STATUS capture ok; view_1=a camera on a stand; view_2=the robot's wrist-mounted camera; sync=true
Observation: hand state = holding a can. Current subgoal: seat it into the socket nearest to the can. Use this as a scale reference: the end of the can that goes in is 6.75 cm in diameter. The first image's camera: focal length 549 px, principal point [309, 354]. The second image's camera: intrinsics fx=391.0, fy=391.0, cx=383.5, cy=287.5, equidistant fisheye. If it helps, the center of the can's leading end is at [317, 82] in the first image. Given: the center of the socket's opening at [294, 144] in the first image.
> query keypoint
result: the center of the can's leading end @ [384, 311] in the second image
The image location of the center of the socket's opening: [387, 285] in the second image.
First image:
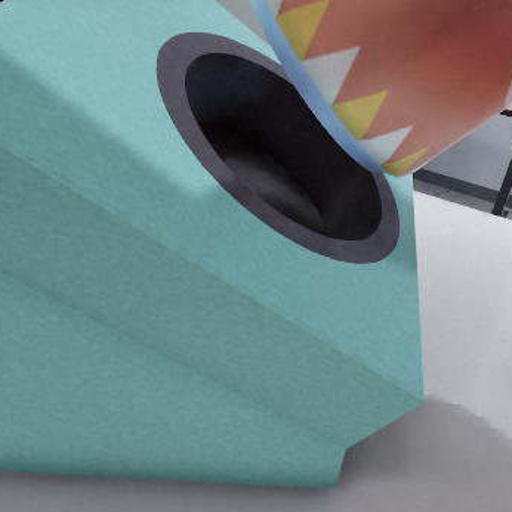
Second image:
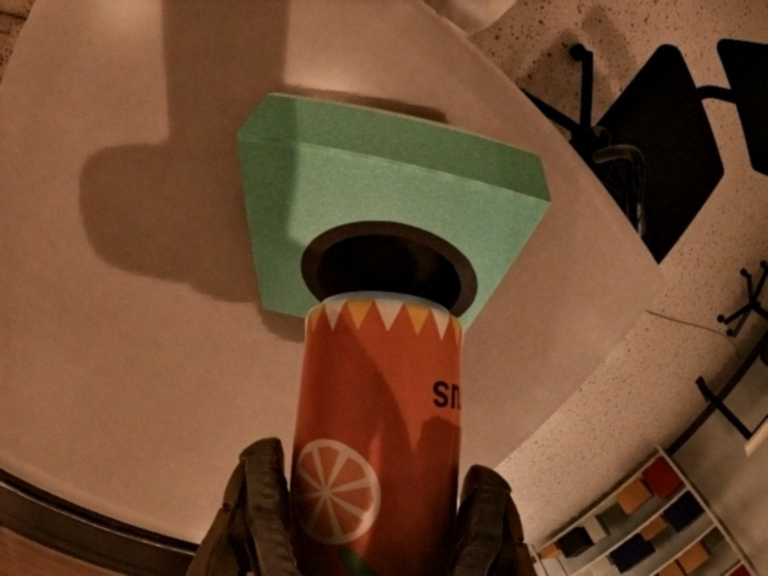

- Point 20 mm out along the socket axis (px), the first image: [338, 89]
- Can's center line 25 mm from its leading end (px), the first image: [398, 15]
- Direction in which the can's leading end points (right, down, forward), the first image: [-0.78, 0.45, 0.43]
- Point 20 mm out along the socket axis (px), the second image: [381, 321]
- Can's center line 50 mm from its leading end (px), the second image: [377, 428]
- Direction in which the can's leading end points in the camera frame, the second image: [0.06, -0.93, 0.35]
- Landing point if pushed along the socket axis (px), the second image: [390, 279]
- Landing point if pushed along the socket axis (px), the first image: [279, 132]
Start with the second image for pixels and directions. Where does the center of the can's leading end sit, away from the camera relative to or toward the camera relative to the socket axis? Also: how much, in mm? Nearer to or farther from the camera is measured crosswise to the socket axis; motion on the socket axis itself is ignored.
Toward, 5.2 mm
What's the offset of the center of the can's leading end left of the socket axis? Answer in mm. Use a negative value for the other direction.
-0.7
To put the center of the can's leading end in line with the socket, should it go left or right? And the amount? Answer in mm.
Left, 0.7 mm
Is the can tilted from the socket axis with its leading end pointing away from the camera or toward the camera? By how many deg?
Toward, 15°
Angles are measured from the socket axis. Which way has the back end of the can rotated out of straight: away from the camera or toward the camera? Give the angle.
Away from the camera, 15°
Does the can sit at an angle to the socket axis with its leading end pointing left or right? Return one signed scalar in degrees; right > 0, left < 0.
-6
